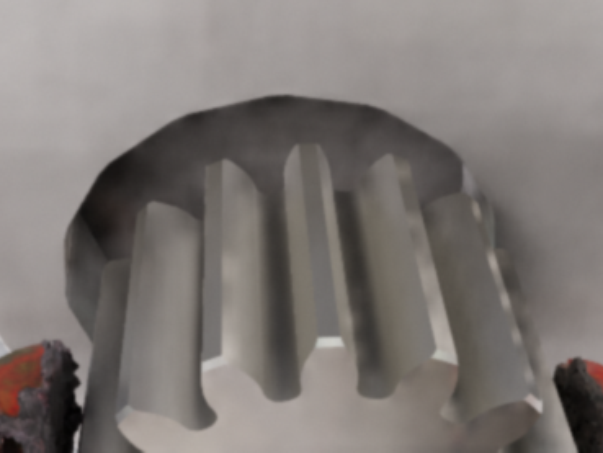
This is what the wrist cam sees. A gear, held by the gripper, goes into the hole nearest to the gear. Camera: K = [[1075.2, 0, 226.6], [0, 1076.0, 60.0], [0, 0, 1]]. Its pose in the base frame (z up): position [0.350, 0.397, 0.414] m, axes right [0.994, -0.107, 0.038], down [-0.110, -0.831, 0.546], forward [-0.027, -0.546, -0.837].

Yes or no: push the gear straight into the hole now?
No. Swing the gear's back end 2.4° to the far side, pivoting on its leading end. Move the gear 2.3 mm left. Then guide it straight in.

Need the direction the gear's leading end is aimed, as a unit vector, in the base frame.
[0.03, -0.04, -1.00]

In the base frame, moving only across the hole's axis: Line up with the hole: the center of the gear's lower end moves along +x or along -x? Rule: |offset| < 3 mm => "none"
none

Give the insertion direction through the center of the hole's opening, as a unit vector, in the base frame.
[0.00, 0.00, -1.00]

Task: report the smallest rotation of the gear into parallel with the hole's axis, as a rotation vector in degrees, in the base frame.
[2, 2, 0]
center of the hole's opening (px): x=280, y=273
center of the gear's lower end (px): x=306, y=310
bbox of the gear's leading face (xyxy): [101, 140, 512, 448]
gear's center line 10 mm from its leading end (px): x=313, y=385
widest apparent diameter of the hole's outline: 432 px
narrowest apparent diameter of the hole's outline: 315 px
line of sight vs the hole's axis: 44.5°
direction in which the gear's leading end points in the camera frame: [0.00, -0.51, 0.86]
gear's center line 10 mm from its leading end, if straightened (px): x=317, y=388
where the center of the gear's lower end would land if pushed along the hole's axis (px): x=301, y=274
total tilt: 3.0°
